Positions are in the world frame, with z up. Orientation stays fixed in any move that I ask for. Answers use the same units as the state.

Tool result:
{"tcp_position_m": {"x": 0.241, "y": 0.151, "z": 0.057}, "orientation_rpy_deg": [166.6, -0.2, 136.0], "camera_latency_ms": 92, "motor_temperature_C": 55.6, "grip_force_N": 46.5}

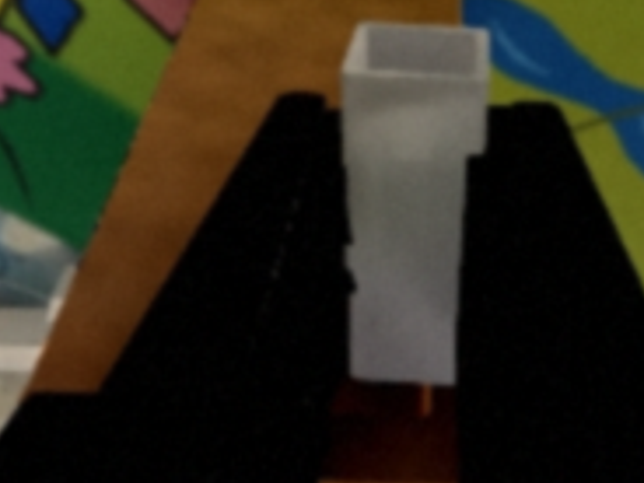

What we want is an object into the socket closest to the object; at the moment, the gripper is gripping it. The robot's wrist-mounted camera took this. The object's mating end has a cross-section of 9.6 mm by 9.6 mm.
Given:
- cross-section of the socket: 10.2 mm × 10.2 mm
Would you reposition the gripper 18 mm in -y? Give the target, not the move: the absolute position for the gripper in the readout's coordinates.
{"x": 0.241, "y": 0.133, "z": 0.057}
